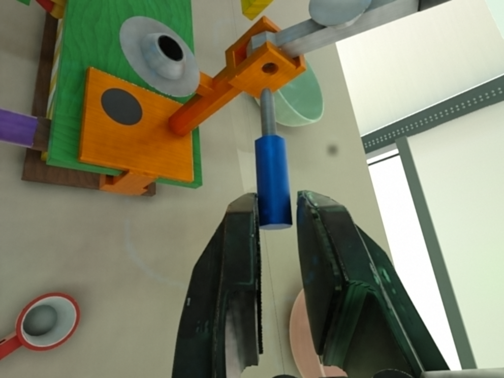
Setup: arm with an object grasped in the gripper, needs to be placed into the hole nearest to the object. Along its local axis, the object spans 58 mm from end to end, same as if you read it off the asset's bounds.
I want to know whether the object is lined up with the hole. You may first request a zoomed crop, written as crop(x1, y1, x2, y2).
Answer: crop(200, 40, 330, 170)
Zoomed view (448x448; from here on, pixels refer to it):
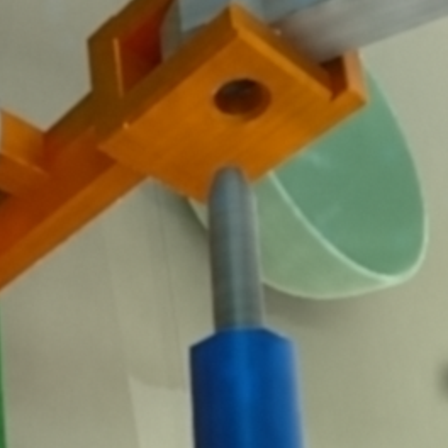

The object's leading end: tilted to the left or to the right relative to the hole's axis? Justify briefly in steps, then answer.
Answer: Leading end at [228, 173]
30 mm back along its center line: [243, 397]
If it were straight, that would be at [258, 397]
The difference has a component of 14.6 px to the left
At about 8.86 px/mm, that's 14.6 / 8.86 = 1.6 mm
Its tail end leans asin(1.6 / 30) = 3° that way, so its leading end points to the right
Answer: Right

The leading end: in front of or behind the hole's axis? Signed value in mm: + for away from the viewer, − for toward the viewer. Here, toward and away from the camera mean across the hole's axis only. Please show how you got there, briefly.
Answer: Leading end at [228, 173], hole at [239, 101]
Gap along the axis ≈ 11.6 mm
Pushed straight in, it lands at [218, 95]
Its miss has a component of 9.1 px toward the viewer
Scale that way ≈ 5.47 px/mm
Offset = 9.1 / 5.47 = 1.7 mm
Answer: -1.7
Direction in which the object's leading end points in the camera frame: [-0.04, -0.95, 0.31]
